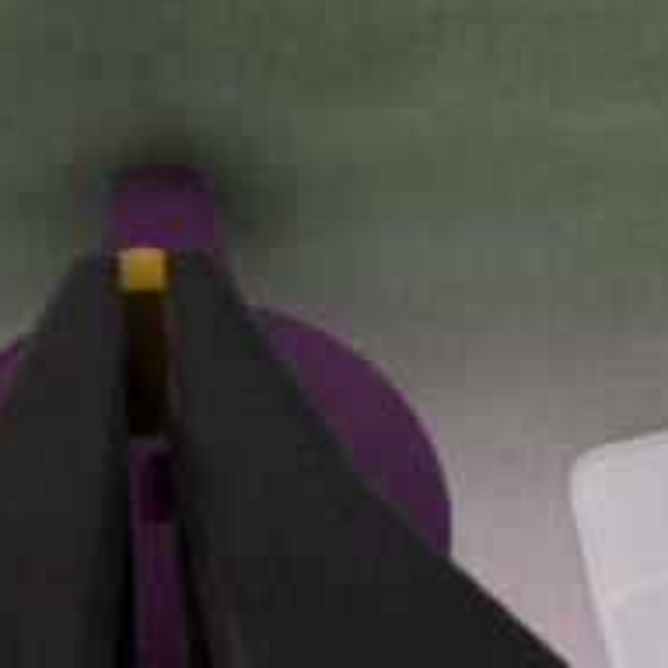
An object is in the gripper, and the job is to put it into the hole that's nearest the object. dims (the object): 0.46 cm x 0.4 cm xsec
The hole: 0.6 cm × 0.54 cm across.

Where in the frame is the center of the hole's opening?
[176, 486]

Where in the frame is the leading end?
[147, 408]

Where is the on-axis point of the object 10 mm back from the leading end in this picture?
[142, 290]

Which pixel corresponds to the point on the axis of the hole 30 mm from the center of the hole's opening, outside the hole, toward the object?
[164, 151]

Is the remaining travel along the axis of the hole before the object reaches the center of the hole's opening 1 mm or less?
No

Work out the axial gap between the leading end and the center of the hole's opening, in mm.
13.1 mm

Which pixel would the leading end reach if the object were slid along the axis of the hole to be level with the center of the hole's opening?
[153, 548]

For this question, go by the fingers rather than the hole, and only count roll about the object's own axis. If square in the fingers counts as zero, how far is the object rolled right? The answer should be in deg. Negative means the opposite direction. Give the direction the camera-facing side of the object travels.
0

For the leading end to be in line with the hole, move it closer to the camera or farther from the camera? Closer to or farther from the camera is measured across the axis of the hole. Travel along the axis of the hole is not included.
Farther

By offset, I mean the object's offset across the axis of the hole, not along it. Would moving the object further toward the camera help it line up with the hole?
No

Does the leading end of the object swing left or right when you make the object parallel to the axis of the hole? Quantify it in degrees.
0°

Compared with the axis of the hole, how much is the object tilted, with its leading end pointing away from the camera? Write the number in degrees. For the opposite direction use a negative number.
-1
